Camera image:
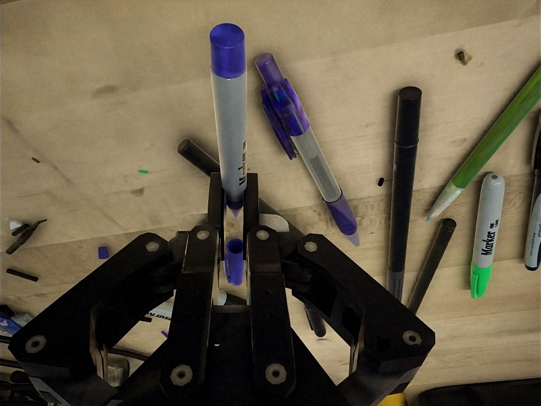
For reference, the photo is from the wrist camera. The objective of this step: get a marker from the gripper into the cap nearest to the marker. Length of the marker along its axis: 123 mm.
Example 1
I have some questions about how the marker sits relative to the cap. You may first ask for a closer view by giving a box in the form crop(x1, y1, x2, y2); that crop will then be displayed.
crop(170, 170, 280, 280)
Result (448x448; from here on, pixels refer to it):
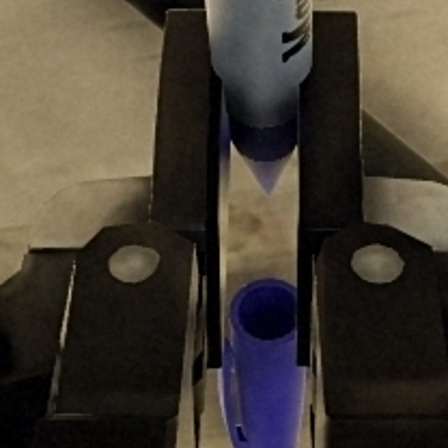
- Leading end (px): (268, 193)
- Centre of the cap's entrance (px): (268, 312)
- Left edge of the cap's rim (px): (237, 313)
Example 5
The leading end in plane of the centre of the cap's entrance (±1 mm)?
No
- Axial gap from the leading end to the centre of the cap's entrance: 3.54 cm
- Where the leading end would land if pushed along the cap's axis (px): (270, 323)
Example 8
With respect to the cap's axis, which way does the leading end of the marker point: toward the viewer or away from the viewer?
Away
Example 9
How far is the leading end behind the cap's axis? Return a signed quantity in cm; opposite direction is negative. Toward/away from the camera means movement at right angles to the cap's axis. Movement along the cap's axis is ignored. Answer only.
-0.18
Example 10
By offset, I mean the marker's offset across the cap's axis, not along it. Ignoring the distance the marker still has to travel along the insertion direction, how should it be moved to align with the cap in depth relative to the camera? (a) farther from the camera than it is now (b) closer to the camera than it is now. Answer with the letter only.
a
